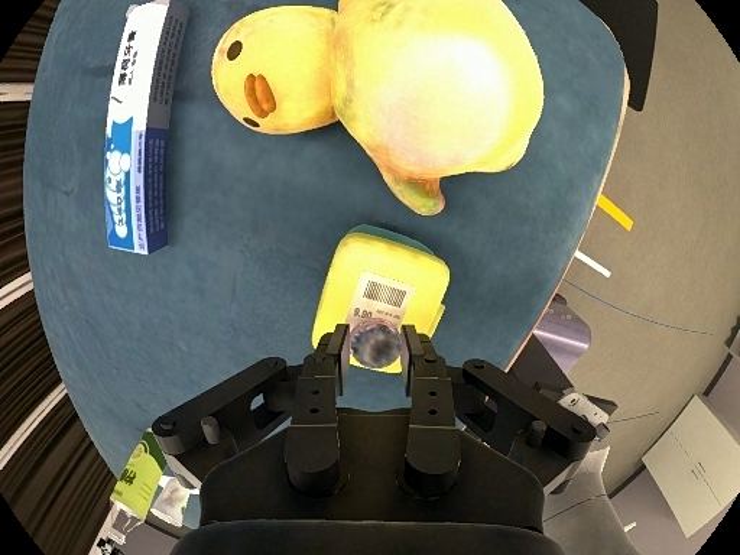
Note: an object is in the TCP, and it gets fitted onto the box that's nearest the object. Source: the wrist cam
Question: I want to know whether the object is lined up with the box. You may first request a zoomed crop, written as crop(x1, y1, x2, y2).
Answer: crop(230, 200, 470, 440)
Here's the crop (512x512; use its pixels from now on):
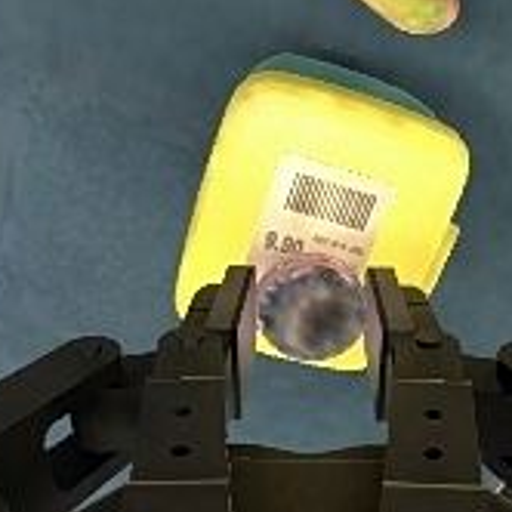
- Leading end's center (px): [310, 300]
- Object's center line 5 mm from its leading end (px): [309, 310]
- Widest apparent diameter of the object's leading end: 110 px
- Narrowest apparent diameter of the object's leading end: 95 px
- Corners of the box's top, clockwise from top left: [251, 104], [458, 169], [364, 366], [186, 319]
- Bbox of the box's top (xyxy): [186, 104, 458, 366]
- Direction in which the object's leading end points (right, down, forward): [0.03, -0.30, 0.95]
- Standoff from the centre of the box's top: 23.3 mm
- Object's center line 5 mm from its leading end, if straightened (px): [310, 312]
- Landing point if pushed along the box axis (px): [310, 254]

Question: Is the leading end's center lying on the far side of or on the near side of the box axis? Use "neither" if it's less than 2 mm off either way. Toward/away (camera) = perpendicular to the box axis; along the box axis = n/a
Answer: neither

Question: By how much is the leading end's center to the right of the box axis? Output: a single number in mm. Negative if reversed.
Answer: -1.3

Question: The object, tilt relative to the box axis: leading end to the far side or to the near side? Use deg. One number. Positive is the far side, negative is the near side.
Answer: 5
